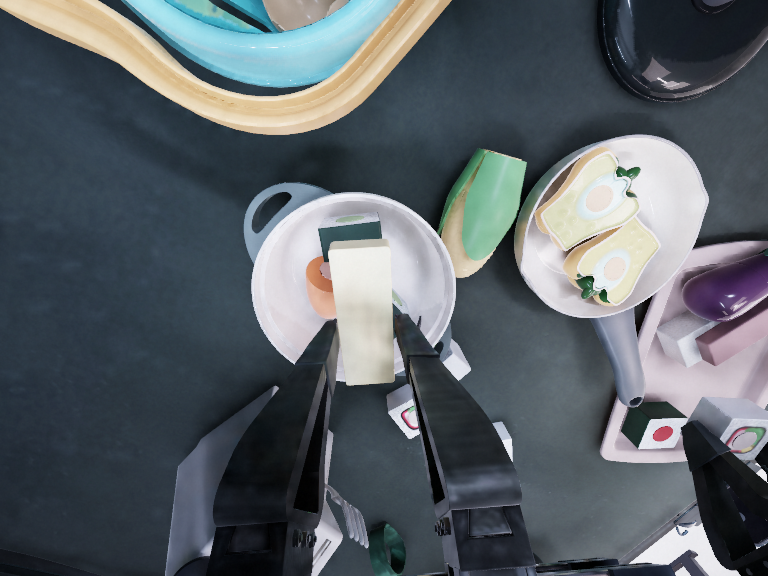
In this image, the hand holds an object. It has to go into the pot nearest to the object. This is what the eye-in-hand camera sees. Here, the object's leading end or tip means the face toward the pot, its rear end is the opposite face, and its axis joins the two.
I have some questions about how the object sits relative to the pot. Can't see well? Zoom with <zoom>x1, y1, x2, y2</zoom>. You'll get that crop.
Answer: <zoom>90, 10, 530, 450</zoom>
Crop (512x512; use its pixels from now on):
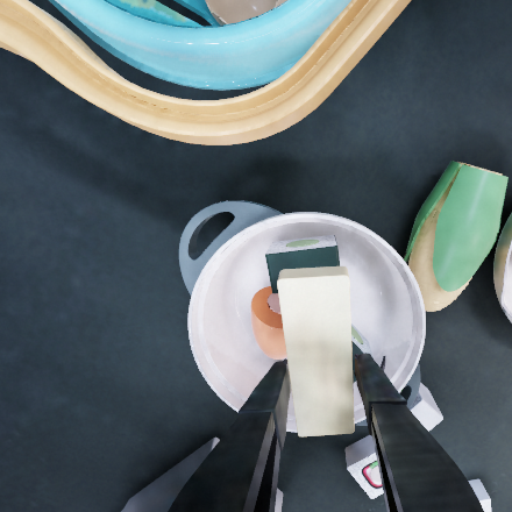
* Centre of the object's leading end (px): (320, 352)
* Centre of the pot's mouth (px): (309, 336)
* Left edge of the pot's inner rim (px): (191, 336)
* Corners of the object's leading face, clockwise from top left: (279, 269), (347, 265), (353, 418), (299, 421)
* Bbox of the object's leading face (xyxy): [279, 265, 353, 421]
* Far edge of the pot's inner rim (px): (310, 430)
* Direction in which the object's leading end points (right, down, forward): [-0.05, -0.48, 0.88]
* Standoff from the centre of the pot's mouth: 28 mm
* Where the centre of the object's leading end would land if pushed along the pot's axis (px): (319, 327)
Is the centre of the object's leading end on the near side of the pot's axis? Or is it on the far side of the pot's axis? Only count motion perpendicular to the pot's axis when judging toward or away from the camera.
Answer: Near side
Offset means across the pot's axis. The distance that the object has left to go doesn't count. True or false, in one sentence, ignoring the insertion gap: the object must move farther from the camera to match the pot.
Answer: True, it must move farther from the camera.
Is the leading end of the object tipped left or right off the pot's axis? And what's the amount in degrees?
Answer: 0.7 degrees right
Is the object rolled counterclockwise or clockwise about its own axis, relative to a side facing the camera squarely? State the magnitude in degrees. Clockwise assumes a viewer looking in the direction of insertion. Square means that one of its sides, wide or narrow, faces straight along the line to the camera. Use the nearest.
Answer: 3.9 degrees counterclockwise
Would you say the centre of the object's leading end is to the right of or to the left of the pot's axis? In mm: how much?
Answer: 5 mm right
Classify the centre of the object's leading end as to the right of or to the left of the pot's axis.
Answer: Right
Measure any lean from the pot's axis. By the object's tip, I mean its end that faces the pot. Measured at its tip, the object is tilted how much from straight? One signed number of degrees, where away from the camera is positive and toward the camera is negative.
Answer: -7.2°
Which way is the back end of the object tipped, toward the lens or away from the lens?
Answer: Away from the lens
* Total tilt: 7.2 degrees
